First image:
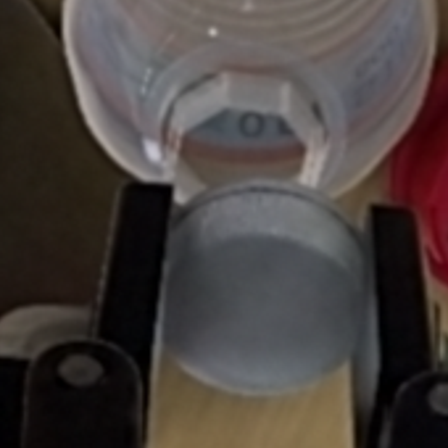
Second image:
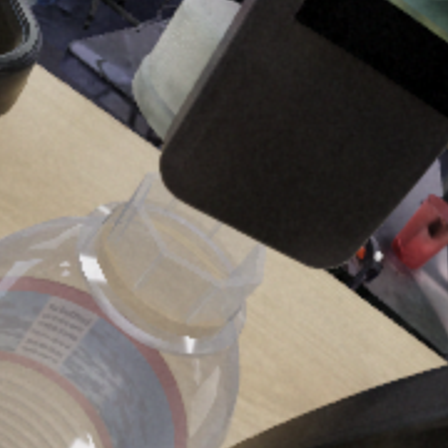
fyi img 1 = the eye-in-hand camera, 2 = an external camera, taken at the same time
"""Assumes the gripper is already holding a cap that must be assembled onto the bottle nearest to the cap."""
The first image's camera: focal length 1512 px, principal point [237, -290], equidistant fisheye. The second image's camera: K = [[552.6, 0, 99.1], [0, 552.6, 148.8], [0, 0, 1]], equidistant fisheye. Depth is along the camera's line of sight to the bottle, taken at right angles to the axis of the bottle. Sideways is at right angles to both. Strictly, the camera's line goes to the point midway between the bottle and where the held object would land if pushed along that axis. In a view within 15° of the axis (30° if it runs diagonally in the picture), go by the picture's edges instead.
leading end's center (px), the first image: [262, 265]
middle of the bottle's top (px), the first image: [242, 169]
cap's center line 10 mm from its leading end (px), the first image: [260, 308]
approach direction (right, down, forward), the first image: [0.03, -0.23, 0.97]
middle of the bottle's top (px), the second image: [204, 225]
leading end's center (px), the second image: [235, 134]
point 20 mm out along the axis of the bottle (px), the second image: [284, 121]
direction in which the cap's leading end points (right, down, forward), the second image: [-0.42, 0.75, 0.51]
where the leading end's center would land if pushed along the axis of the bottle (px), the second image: [169, 223]
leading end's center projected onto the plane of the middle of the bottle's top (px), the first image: [264, 202]

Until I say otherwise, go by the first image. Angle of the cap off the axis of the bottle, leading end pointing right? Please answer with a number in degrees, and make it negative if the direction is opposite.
1

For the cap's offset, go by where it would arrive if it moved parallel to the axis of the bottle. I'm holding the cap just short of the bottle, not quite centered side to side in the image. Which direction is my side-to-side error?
Rightward.

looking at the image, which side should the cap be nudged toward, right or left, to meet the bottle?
left

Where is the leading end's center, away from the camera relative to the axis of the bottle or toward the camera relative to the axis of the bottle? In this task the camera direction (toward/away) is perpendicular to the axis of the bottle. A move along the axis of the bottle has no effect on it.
away

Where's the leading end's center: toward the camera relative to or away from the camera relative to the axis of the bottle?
away

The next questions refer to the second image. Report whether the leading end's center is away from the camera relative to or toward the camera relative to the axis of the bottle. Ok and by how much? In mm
5 mm toward
